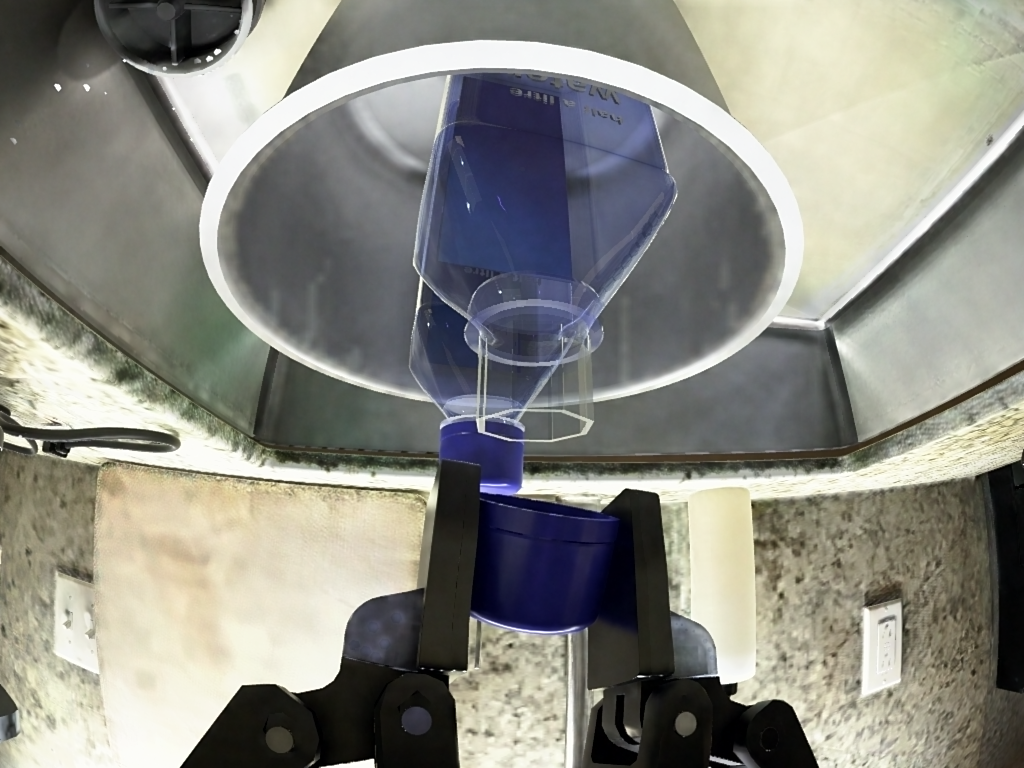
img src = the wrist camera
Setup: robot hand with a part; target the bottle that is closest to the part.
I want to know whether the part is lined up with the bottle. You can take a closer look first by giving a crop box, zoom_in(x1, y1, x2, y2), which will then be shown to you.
zoom_in(330, 370, 720, 760)
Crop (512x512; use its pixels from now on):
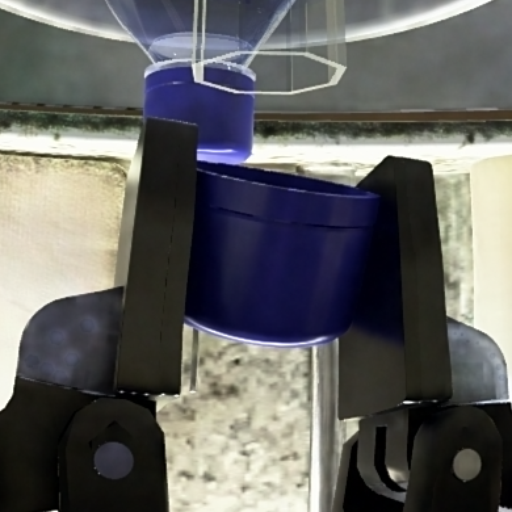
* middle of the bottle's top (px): (267, 75)
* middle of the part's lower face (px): (277, 178)
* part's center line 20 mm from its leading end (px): (253, 303)
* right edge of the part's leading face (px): (379, 194)
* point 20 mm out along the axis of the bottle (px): (267, 197)
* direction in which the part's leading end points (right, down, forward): [0.18, -0.97, 0.16]
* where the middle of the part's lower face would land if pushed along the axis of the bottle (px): (277, 68)
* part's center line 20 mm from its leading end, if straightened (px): (276, 309)

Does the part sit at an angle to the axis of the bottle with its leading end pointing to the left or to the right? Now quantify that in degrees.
right, 9.8 degrees

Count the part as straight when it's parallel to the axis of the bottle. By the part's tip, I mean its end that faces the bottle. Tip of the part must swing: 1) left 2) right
1

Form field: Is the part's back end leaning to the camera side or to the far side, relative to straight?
The back end leans 11.6° to the far side.

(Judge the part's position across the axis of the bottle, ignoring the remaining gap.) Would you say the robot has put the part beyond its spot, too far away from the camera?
No

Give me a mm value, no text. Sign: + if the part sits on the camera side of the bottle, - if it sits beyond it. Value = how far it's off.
3.7
